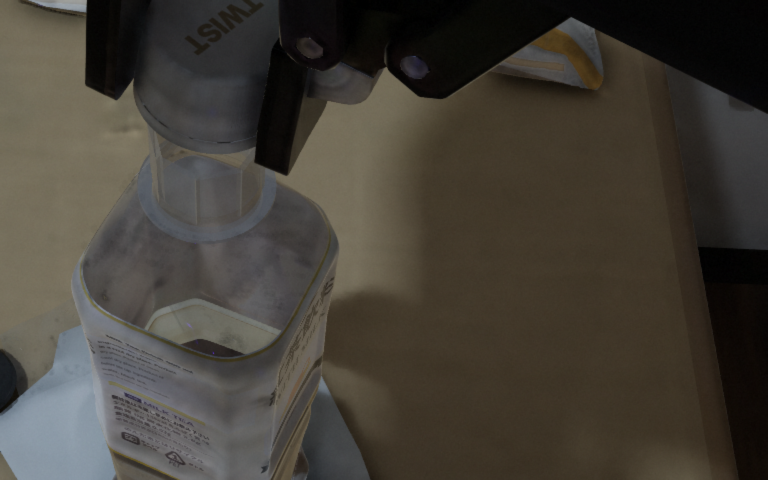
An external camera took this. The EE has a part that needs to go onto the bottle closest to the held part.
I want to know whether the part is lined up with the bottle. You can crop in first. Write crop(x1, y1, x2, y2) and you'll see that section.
crop(80, 0, 420, 340)
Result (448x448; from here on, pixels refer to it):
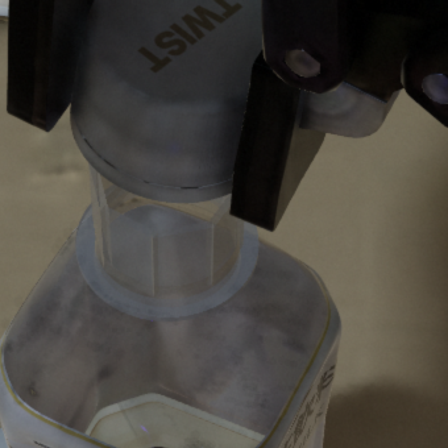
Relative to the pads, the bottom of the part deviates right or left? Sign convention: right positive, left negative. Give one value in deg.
0
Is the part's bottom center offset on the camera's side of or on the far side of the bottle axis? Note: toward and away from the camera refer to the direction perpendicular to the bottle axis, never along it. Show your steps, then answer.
Bottom at (173, 121), bottle at (168, 174)
Gap along the axis ≈ 22.3 mm
Pushed straight on, it lands at (174, 204)
Its miss has a component of 30.5 px towards the camera
Scale that way ≈ 4.75 px/mm
Offset = 30.5 / 4.75 = 6.4 mm
So: camera's side
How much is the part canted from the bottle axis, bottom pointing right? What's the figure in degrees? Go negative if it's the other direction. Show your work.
Bottom at (173, 121)
20 mm back along its center line: (186, 36)
If it were straight, that would be at (173, 35)
The difference has a component of 13.7 px right
At about 6.83 px/mm, that's 13.7 / 6.83 = 2.0 mm
Its top leans asin(2.0 / 20) = 6° that way, so its bottom points left
So: -6
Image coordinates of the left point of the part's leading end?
(69, 114)
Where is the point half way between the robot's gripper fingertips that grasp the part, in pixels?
(166, 132)
